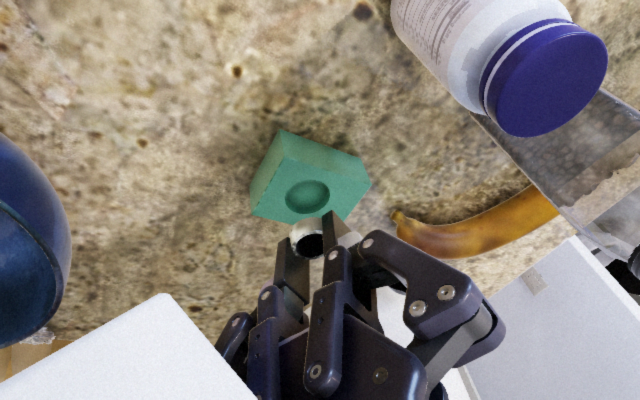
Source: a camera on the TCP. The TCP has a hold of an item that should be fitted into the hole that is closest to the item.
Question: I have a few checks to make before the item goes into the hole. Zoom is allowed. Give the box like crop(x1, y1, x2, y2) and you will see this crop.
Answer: crop(220, 120, 360, 260)
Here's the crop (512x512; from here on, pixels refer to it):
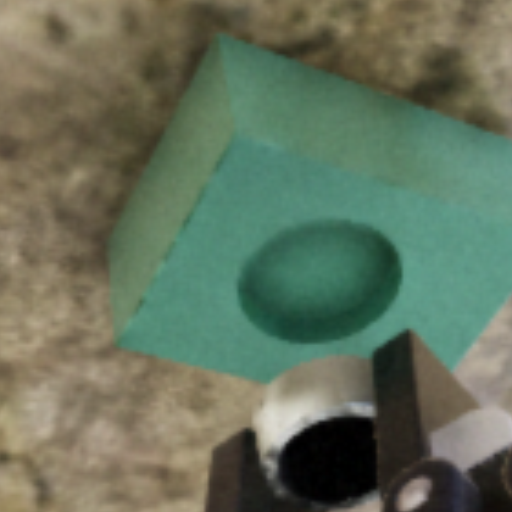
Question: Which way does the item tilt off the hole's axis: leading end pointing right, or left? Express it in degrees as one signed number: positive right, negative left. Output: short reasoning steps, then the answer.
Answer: Leading end at [330, 408]
10 mm back along its center line: [340, 456]
If it were straight, that would be at [340, 457]
The difference has a component of 0.3 px left
At about 6.64 px/mm, that's 0.3 / 6.64 = 0.0 mm
Its rear end leans asin(0.0 / 10) = 0° that way
Final answer: 0
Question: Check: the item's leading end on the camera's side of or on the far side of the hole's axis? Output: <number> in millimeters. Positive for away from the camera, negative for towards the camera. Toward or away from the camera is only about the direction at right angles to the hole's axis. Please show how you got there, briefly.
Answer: Leading end at [330, 408], hole at [320, 283]
Gap along the axis ≈ 36.7 mm
Pushed straight in, it lands at [296, 256]
Its miss has a component of 32.4 px towards the camera
Scale that way ≈ 4.17 px/mm
Offset = 32.4 / 4.17 = 7.8 mm
Final answer: -7.8
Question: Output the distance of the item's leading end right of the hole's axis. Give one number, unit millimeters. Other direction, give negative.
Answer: -3.1
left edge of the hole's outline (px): [239, 302]
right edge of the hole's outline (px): [401, 265]
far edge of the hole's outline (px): [333, 341]
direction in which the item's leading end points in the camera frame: [-0.17, -0.66, 0.73]
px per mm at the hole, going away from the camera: 4.1
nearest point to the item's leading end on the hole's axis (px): [356, 436]
